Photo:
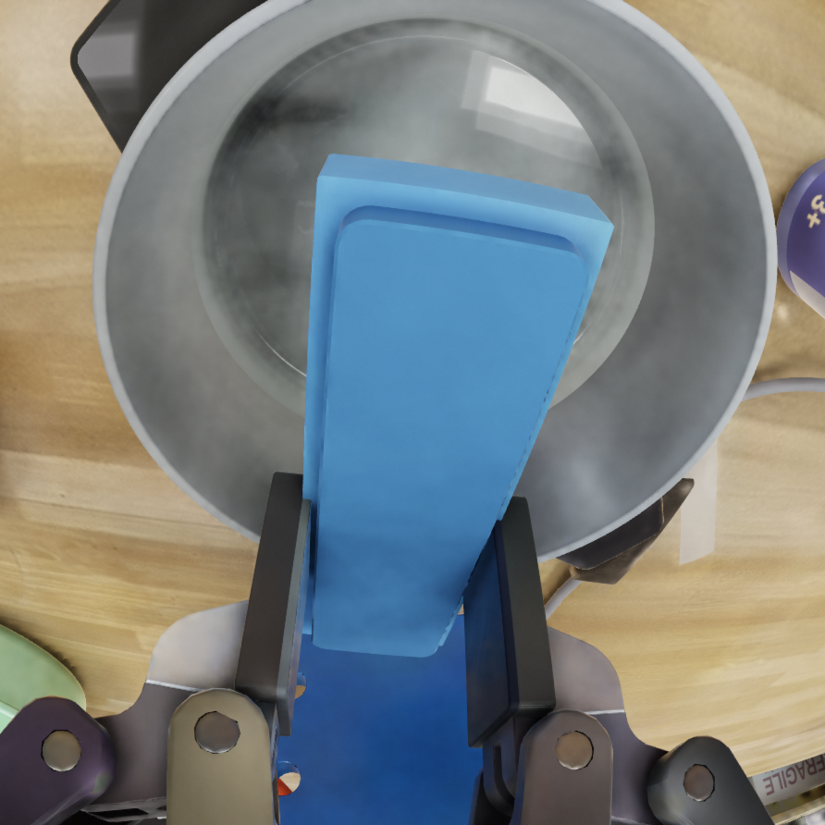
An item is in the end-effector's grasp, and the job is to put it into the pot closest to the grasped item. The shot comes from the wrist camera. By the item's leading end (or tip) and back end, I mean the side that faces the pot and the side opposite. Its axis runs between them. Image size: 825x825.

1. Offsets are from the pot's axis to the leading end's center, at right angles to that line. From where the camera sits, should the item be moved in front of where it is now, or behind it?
in front

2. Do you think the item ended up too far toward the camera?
No

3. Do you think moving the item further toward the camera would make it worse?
No

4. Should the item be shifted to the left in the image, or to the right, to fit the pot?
It should be shifted to the right.

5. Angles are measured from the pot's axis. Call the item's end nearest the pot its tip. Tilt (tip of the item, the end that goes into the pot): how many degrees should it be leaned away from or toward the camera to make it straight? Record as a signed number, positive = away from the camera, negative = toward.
3°

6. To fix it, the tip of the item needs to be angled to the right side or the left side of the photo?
It needs to be angled to the left side.
